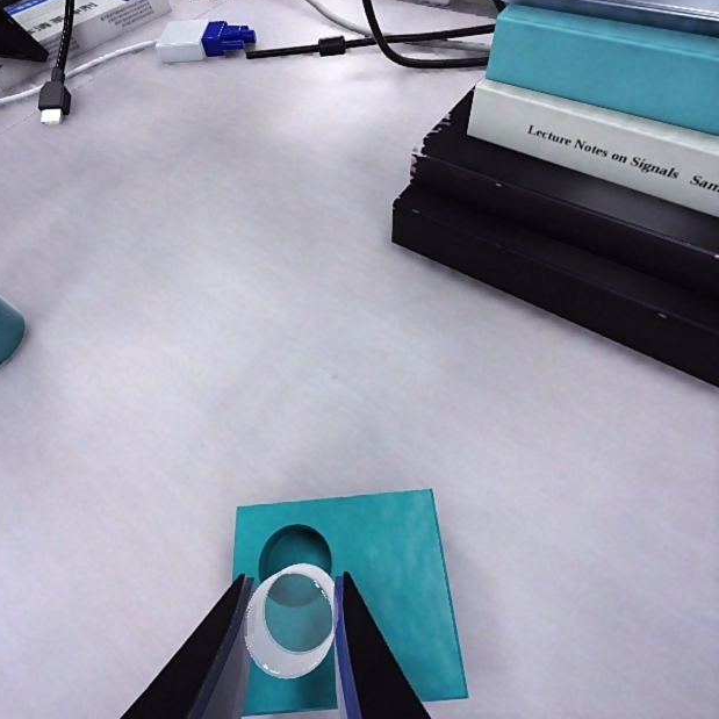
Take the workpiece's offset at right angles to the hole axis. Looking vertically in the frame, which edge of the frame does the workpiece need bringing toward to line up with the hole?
The top edge

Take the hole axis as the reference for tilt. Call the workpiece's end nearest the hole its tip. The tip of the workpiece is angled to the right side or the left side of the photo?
It is angled to the left side.

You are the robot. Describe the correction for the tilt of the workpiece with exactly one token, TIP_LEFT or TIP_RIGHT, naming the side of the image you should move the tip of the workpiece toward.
TIP_RIGHT

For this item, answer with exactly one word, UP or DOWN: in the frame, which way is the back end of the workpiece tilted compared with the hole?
DOWN

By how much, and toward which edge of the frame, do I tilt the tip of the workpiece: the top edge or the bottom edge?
5° toward the bottom edge

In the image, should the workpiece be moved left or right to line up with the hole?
Left
